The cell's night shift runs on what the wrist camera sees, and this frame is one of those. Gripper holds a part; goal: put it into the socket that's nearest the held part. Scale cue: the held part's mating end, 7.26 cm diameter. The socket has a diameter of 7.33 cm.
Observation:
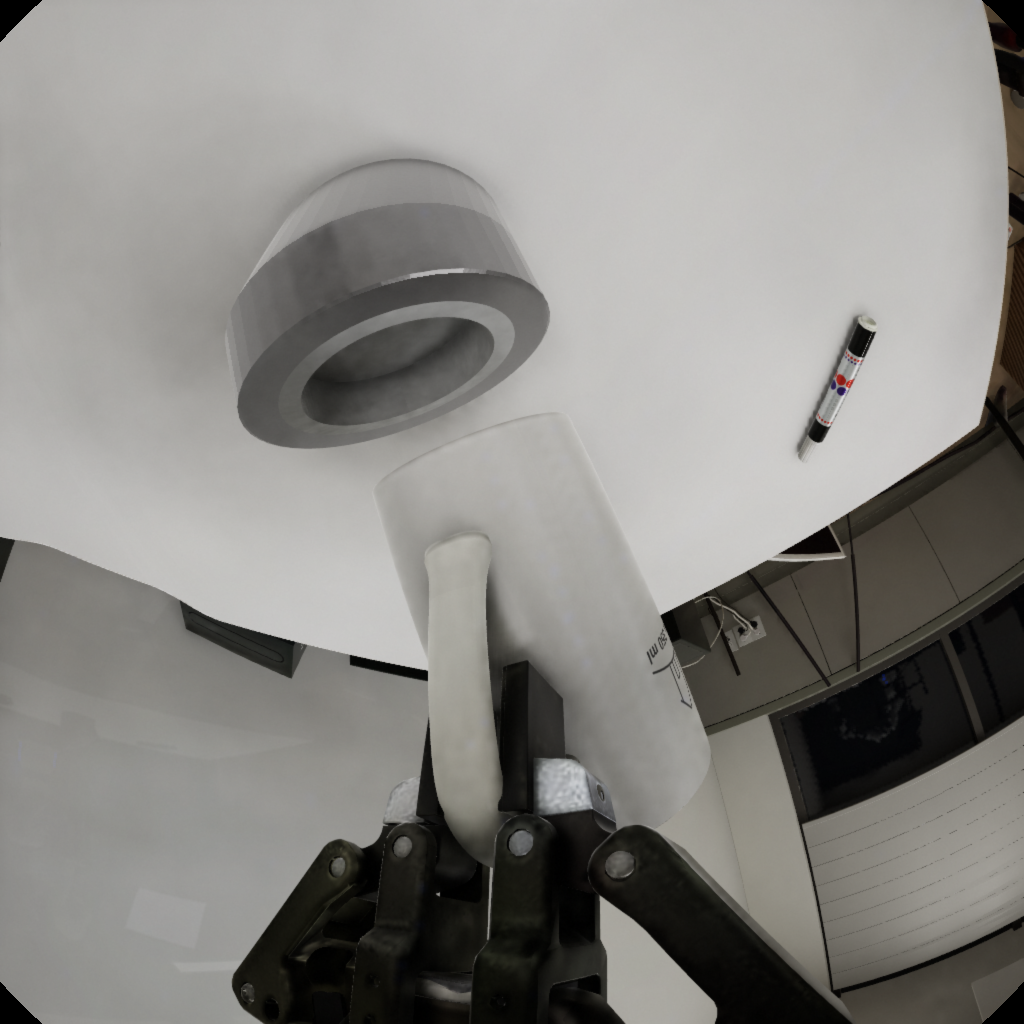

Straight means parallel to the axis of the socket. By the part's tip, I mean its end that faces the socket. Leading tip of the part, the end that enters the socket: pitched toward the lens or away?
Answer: Toward the lens

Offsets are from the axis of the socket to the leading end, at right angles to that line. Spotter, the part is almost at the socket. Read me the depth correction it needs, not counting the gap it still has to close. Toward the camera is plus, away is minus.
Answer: -3.7 mm

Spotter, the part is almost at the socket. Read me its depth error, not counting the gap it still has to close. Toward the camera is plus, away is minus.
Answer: +3.7 mm

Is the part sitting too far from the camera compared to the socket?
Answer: No

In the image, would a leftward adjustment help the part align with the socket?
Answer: Yes

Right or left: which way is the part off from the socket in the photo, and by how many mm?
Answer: Right, 13.7 mm
